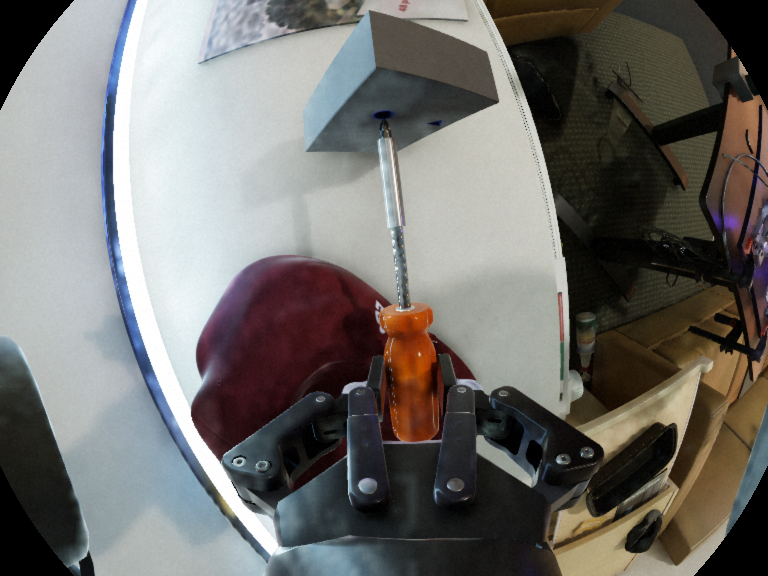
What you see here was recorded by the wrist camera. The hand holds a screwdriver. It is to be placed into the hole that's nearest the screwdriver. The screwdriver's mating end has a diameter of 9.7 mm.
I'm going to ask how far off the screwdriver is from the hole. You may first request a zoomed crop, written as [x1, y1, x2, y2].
[340, 90, 440, 190]
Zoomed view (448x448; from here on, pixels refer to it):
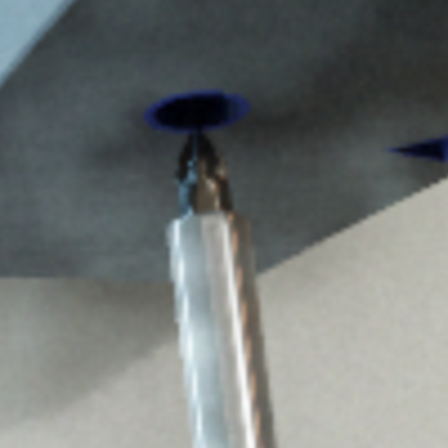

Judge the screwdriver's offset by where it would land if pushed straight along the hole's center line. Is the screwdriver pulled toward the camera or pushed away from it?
pushed

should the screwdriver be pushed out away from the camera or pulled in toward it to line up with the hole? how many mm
pulled in toward the camera, 2.5 mm
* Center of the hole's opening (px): (197, 112)
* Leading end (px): (196, 131)
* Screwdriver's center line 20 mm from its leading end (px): (215, 282)
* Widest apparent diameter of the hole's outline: 87 px
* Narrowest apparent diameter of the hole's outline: 33 px
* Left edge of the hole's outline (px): (153, 117)
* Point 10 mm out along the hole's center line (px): (205, 186)
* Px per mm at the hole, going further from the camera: 3.2
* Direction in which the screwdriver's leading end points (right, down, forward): [-0.11, -0.98, -0.18]
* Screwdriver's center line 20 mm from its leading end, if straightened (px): (213, 282)
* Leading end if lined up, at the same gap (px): (198, 123)
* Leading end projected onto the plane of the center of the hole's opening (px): (195, 120)
